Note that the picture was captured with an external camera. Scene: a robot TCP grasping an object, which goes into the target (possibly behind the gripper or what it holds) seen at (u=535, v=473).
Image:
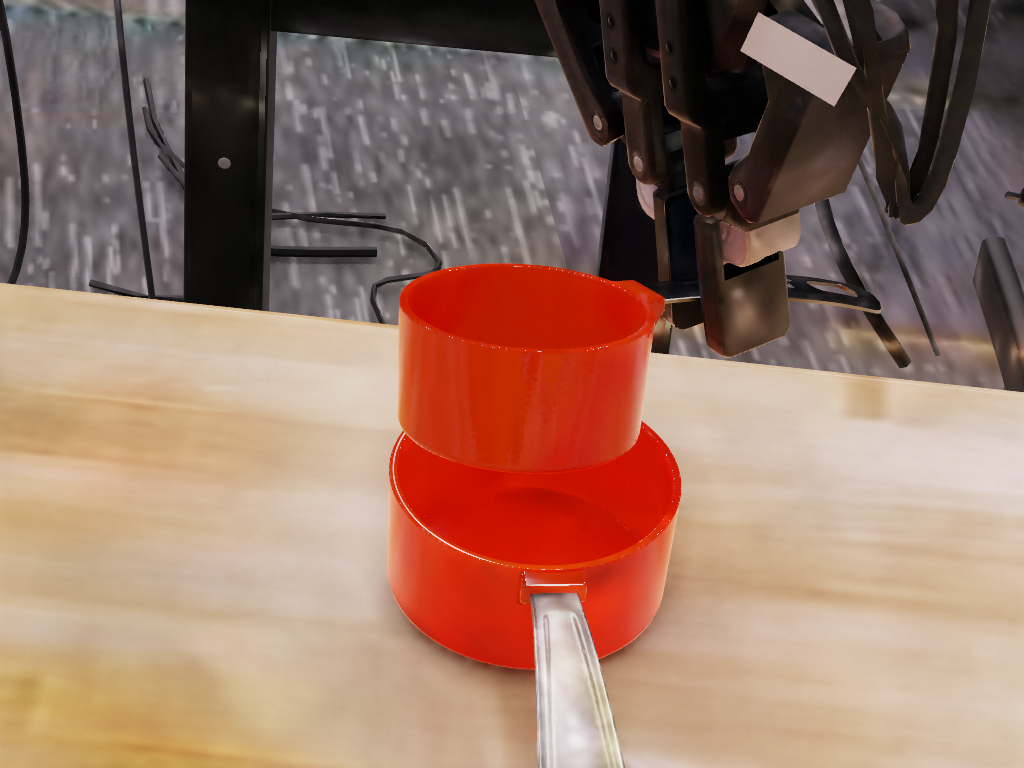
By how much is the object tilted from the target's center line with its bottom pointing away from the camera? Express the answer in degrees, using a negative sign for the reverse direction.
-15

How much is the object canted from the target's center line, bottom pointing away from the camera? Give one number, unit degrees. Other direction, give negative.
-15

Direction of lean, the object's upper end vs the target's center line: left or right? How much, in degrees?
1° left

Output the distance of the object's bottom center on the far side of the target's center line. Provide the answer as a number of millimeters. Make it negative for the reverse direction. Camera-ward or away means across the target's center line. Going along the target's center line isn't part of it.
3

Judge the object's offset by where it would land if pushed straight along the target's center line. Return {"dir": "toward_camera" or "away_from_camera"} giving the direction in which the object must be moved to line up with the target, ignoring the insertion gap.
{"dir": "toward_camera"}
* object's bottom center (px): (518, 428)
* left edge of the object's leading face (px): (398, 418)
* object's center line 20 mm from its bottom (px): (523, 352)
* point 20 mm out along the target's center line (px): (542, 409)
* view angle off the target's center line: 51°
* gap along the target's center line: 11 mm
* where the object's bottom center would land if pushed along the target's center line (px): (515, 462)
